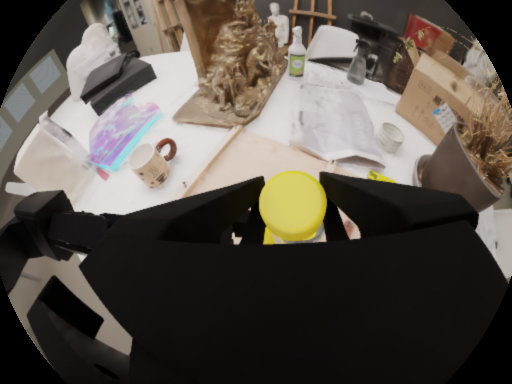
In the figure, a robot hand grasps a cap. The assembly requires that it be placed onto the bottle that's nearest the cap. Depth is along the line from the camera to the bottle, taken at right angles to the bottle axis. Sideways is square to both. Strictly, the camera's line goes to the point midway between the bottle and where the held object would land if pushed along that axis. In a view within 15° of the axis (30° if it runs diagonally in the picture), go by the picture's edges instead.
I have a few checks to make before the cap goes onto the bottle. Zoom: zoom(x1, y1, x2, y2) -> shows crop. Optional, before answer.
zoom(240, 150, 350, 260)
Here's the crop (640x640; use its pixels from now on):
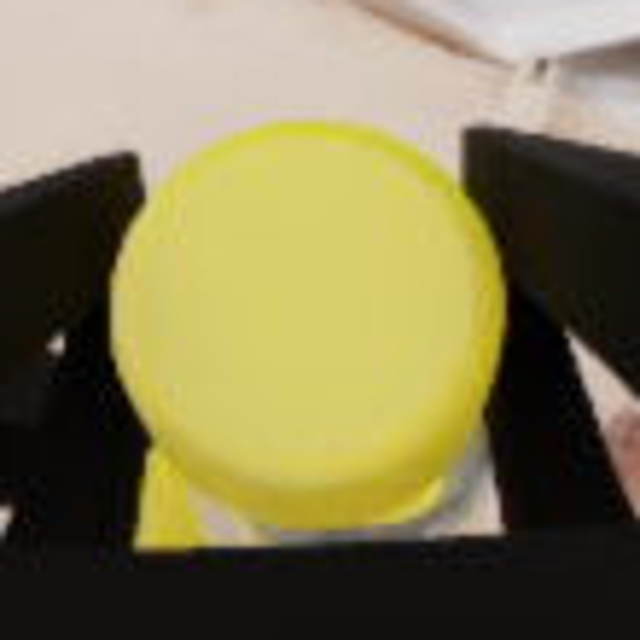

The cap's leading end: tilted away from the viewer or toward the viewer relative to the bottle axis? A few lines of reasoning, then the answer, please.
Leading end at (313, 355)
10 mm back along its center line: (308, 323)
If it were straight, that would be at (326, 307)
The difference has a component of 19.5 px toward the viewer
At about 11.43 px/mm, that's 19.5 / 11.43 = 1.7 mm
Its upper end leans asin(1.7 / 10) = 10° that way, so its leading end points away from the viewer
Answer: away

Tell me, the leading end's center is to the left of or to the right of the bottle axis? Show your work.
Leading end at (313, 355), bottle at (366, 408)
Gap along the axis ≈ 4.4 mm
Pushed straight on, it lands at (307, 373)
Its miss has a component of 66.9 px to the left
Scale that way ≈ 10.87 px/mm
Offset = 66.9 / 10.87 = 6.2 mm
Answer: left

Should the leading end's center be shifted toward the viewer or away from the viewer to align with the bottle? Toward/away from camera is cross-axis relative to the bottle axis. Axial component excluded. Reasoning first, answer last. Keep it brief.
Leading end at (313, 355), bottle at (366, 408)
Gap along the axis ≈ 4.4 mm
Pushed straight on, it lands at (307, 373)
Its miss has a component of 11.5 px away from the viewer
Scale that way ≈ 10.2 px/mm
Offset = 11.5 / 10.2 = 1.1 mm
Answer: toward

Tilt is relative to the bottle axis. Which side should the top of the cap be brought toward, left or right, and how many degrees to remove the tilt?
Right, 5°

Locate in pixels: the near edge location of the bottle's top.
(317, 535)

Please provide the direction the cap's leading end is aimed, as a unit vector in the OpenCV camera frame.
[0.23, 0.35, 0.91]

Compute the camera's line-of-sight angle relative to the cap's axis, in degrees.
15 degrees

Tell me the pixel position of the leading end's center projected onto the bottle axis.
(374, 391)

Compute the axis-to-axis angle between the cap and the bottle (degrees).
11 degrees
